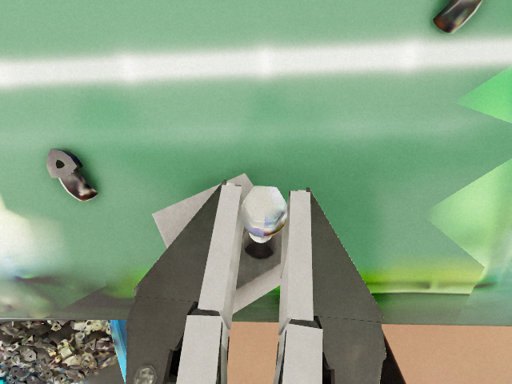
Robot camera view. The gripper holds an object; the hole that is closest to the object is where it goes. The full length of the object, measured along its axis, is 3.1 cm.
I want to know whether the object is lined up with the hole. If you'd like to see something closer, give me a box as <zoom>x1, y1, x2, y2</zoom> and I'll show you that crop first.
<zoom>180, 150, 330, 300</zoom>
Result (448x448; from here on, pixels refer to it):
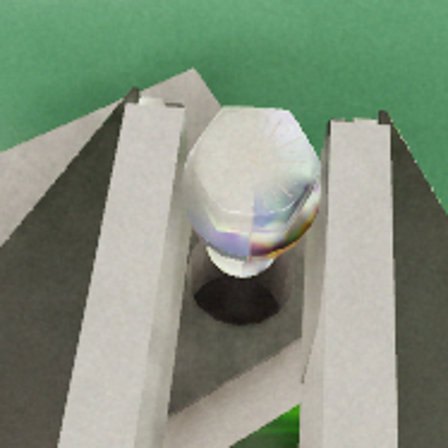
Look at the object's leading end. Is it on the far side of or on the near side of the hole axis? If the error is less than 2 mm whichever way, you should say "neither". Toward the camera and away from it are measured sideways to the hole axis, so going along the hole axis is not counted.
neither
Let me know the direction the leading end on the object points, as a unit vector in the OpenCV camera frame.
[-0.02, 0.40, 0.92]
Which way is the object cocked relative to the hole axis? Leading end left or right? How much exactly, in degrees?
0 degrees
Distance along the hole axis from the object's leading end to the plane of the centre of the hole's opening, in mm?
11 mm
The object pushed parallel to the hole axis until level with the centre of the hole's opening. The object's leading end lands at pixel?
(238, 274)
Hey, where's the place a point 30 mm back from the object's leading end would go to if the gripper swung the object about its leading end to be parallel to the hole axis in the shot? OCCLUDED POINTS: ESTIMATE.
(260, 116)
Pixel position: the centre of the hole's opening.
(240, 273)
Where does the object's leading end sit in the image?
(242, 242)
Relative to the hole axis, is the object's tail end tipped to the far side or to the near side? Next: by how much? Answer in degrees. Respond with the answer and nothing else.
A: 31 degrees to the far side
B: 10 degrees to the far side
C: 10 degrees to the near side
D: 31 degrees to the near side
C
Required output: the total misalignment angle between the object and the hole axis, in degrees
10 degrees
